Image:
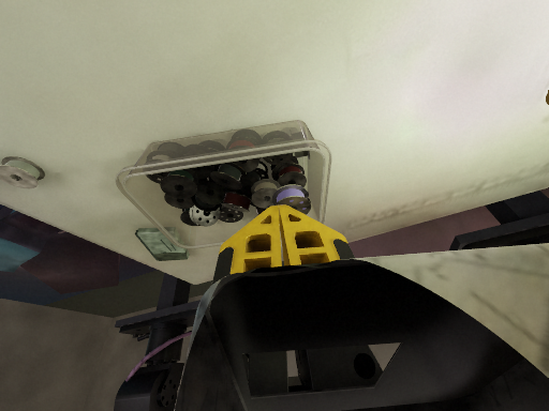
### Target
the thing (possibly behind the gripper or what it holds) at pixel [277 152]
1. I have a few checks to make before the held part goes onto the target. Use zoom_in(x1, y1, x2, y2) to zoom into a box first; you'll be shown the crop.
zoom_in(220, 110, 340, 230)
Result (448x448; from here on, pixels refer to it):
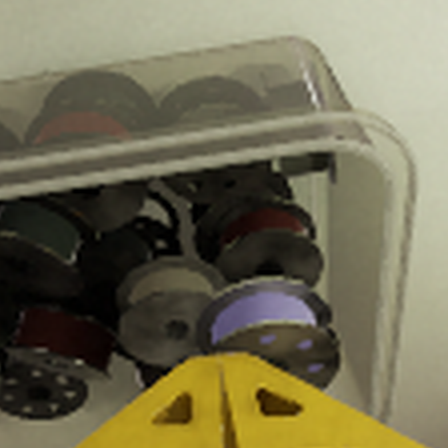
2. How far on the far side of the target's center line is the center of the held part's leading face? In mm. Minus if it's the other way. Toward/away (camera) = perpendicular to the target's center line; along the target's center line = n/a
6
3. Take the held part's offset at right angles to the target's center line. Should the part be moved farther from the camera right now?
No
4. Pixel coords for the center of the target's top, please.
(215, 157)
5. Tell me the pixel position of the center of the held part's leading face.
(261, 325)
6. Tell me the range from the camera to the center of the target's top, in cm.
14.8 cm
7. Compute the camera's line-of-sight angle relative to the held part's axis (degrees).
49.3°
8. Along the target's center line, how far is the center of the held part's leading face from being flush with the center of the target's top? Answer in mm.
34 mm
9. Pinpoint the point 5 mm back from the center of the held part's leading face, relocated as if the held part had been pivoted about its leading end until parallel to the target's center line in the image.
(266, 350)
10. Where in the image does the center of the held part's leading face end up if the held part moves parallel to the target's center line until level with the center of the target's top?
(236, 182)
